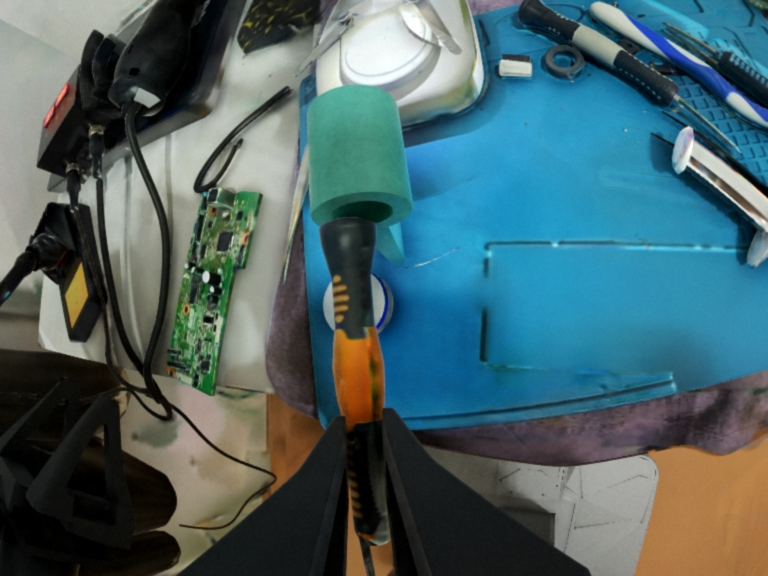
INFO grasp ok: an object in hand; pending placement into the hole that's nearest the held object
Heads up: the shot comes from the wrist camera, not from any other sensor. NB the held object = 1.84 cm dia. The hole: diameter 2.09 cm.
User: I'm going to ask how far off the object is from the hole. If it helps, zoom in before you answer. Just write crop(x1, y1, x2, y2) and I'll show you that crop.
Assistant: crop(160, 160, 480, 480)
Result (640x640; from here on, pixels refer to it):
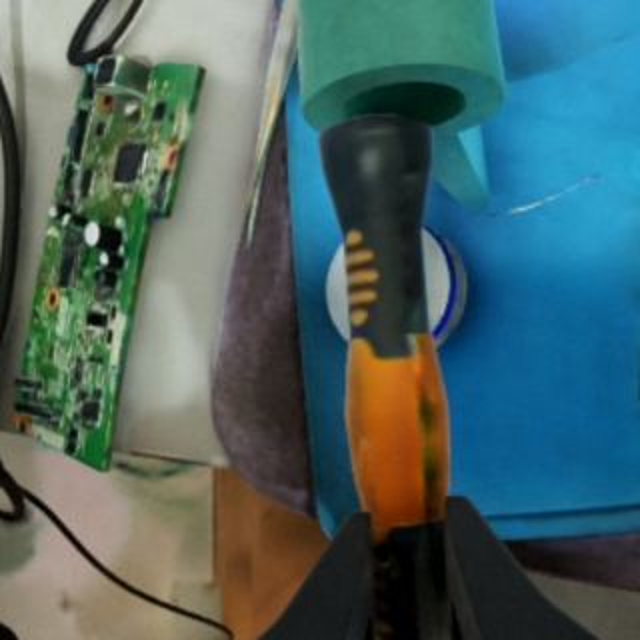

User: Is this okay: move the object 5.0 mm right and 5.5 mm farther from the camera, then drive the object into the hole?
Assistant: No. Tilt the object's back end 2.9 degrees closer to the camera, pivoting on its leading end. Then make that move, and guide it straight in.
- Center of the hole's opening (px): [404, 108]
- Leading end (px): [374, 124]
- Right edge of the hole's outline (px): [467, 103]
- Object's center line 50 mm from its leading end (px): [399, 447]
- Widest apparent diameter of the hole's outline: 126 px
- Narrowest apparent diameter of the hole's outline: 49 px
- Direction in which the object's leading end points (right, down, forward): [-0.09, -0.98, 0.16]
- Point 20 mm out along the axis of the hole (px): [415, 223]
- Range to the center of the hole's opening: 13.2 cm
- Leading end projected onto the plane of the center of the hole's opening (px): [372, 98]
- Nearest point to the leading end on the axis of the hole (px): [406, 134]
